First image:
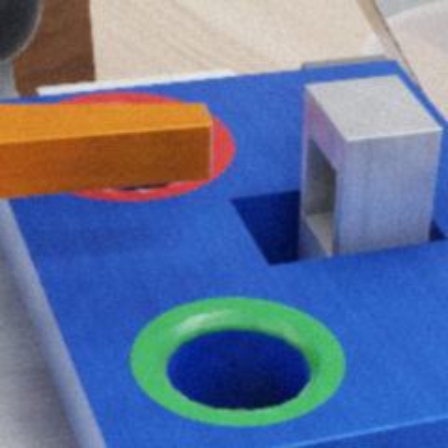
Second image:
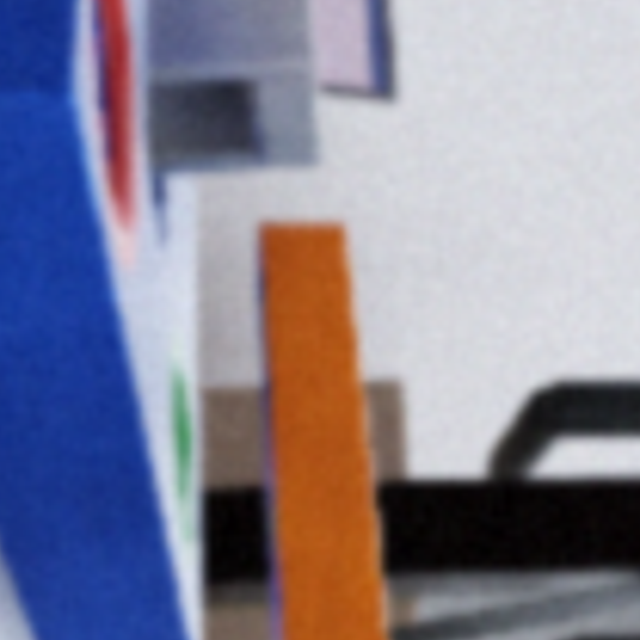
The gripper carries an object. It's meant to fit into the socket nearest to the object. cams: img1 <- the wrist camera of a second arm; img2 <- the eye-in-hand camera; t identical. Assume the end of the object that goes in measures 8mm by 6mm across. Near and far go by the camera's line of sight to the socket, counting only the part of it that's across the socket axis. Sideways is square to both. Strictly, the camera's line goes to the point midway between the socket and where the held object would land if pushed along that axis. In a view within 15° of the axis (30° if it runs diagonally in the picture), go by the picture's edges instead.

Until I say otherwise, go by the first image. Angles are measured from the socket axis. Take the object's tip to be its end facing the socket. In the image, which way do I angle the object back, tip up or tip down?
Tip up
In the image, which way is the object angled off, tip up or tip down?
Tip down
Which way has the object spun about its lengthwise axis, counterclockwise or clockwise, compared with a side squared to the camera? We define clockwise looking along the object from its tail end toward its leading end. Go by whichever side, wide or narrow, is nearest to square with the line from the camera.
clockwise
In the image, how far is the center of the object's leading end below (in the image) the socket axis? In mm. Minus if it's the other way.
-8
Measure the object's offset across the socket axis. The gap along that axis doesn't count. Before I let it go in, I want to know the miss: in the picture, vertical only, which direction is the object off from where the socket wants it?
Up
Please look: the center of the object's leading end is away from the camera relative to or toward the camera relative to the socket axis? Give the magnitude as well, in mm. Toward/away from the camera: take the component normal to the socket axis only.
toward, 5 mm
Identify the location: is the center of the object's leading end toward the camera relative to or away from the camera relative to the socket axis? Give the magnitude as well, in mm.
toward, 5 mm
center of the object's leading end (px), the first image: [209, 141]
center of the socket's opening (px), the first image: [321, 196]
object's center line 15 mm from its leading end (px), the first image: [95, 151]
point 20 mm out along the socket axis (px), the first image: [184, 214]
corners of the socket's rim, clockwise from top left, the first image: [311, 139], [336, 175], [331, 251], [308, 215]
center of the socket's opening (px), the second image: [194, 120]
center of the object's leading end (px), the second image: [301, 237]
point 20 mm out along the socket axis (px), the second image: [195, 271]
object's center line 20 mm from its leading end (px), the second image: [311, 403]
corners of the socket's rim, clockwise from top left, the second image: [130, 90], [249, 82], [255, 149], [142, 157]
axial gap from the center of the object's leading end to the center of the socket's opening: 16 mm
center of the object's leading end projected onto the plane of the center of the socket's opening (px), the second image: [295, 115]
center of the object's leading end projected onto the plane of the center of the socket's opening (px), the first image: [325, 128]
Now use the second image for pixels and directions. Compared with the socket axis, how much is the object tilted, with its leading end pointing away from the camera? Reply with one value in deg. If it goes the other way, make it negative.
2
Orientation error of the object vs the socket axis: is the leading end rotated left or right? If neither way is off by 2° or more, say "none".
none
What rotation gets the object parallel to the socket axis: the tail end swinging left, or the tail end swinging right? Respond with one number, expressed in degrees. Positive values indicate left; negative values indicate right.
0
